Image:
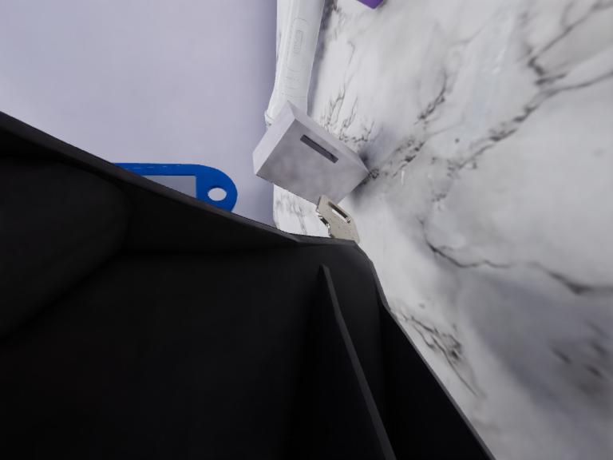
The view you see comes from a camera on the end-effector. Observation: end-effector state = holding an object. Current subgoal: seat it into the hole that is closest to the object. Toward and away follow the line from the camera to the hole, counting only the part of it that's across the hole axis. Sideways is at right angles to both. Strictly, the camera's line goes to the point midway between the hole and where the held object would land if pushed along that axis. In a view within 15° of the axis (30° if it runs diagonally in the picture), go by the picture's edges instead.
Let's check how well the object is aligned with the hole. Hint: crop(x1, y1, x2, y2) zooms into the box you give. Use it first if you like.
crop(270, 120, 470, 320)
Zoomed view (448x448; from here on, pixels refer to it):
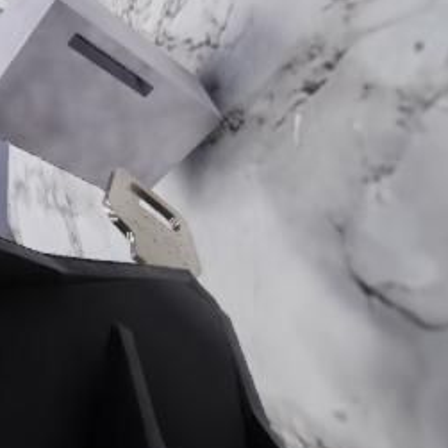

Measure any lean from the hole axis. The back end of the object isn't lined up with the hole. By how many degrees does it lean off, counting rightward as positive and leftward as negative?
-9°

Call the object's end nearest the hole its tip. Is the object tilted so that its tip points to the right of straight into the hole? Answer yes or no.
yes

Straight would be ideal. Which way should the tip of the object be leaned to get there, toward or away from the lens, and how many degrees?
Toward the lens, 16°

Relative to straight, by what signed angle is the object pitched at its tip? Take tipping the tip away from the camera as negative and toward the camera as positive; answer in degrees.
-16°

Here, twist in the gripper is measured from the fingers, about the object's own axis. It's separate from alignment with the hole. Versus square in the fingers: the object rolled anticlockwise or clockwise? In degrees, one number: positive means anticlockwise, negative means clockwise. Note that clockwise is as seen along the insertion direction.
-1

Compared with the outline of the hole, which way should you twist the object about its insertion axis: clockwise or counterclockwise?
Twist it counterclockwise.

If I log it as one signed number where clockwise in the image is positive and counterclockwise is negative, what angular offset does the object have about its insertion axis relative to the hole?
2°

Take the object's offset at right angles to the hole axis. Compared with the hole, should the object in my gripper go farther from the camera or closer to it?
It should go closer to the camera.

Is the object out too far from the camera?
Yes

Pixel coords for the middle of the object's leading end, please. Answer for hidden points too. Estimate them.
(150, 194)

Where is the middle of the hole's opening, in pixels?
(112, 67)

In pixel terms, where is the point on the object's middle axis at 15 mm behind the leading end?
(154, 235)

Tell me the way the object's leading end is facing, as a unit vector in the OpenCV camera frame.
[0.06, -0.61, 0.79]

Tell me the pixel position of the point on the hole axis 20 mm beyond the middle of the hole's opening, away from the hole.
(134, 113)

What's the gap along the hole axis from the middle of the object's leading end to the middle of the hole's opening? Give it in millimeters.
33.4 mm

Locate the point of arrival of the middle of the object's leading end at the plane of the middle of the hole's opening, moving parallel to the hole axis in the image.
(114, 109)
